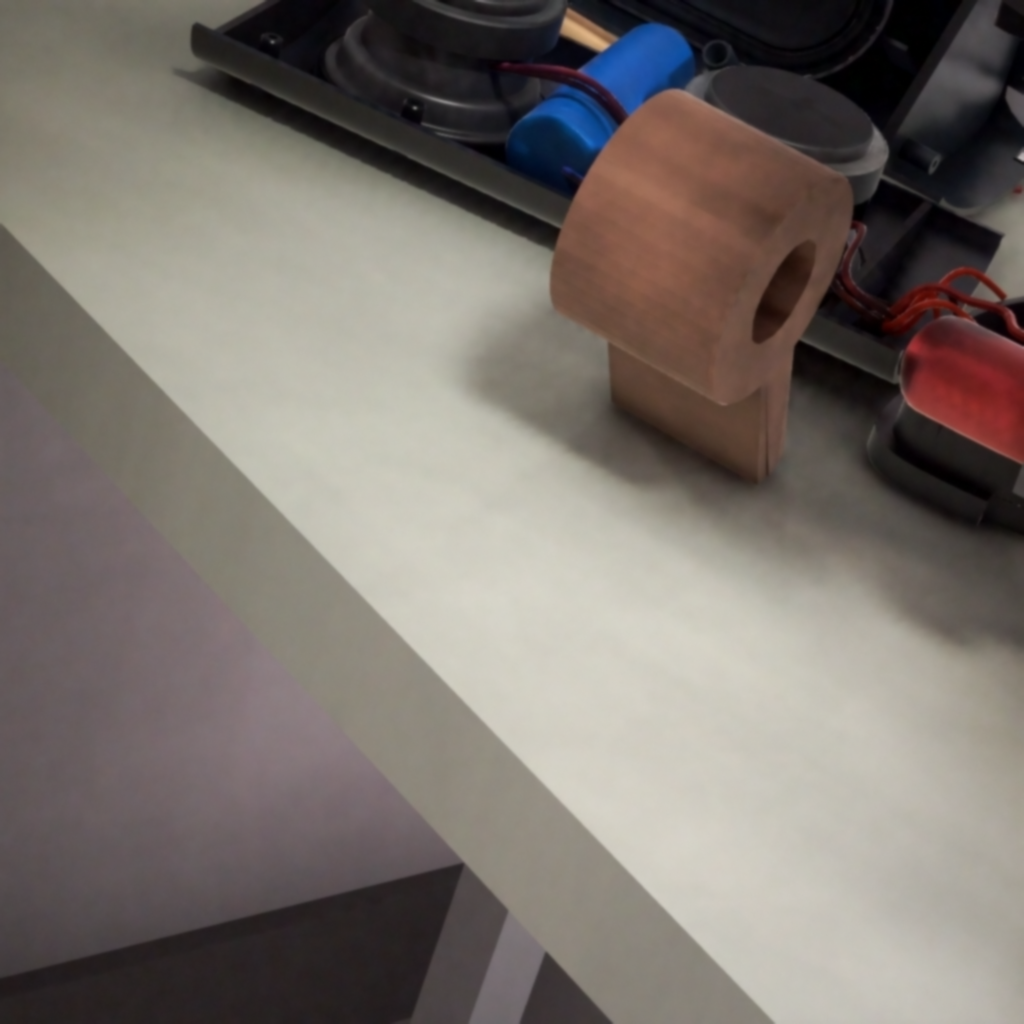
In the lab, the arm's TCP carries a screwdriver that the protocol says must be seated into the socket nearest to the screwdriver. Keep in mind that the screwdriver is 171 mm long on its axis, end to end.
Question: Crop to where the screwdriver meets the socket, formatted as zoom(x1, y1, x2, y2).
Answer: zoom(574, 40, 1024, 490)
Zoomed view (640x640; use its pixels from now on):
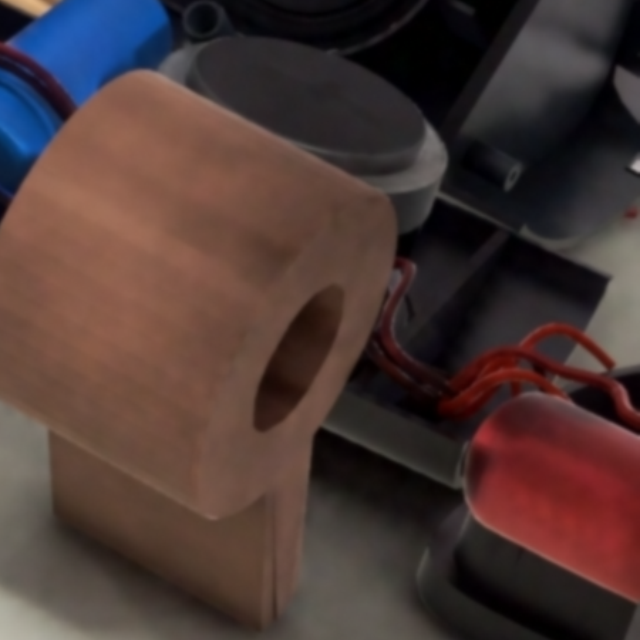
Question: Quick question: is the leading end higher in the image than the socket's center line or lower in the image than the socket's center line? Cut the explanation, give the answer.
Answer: higher
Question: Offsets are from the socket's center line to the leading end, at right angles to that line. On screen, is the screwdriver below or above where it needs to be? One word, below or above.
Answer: above
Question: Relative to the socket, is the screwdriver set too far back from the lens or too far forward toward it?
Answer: Too far forward toward the lens, 1.3 mm.
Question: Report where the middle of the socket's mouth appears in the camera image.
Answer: [298, 358]
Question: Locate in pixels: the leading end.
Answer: [478, 438]
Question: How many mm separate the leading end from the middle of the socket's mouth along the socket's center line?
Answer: 25.3 mm
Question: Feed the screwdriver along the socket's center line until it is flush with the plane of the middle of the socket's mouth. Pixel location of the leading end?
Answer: [303, 343]
